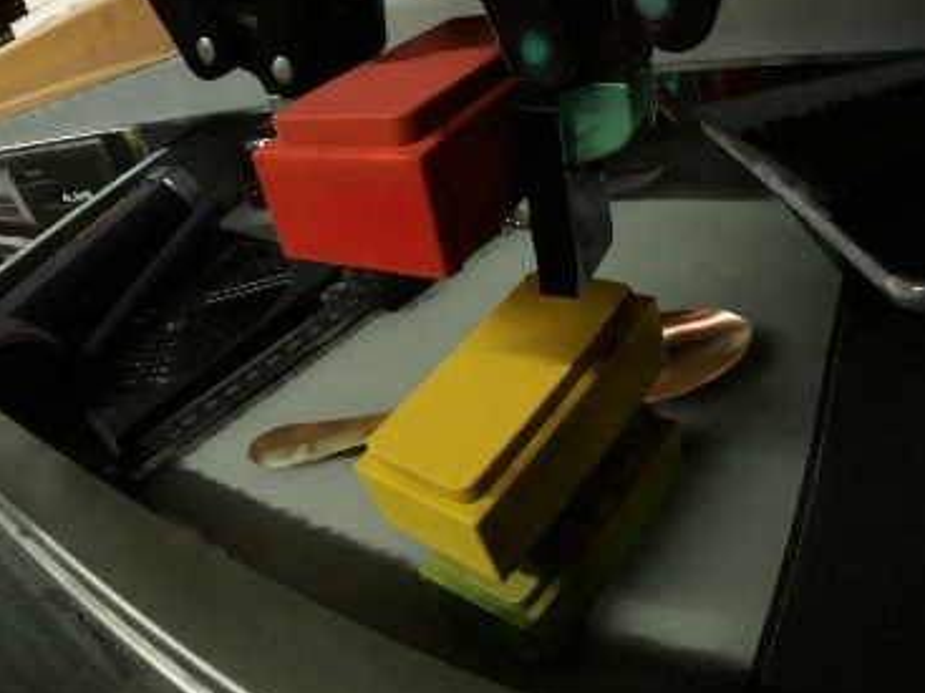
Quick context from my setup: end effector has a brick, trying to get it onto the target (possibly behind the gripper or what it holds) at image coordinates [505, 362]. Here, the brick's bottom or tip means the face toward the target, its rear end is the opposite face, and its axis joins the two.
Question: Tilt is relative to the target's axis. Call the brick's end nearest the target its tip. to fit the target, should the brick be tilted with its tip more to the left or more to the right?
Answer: right
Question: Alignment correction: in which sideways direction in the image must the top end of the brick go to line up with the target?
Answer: Left
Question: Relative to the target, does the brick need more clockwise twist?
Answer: Yes.
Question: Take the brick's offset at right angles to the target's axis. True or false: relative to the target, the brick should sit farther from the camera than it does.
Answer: False
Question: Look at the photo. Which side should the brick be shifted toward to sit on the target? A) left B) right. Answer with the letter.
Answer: A
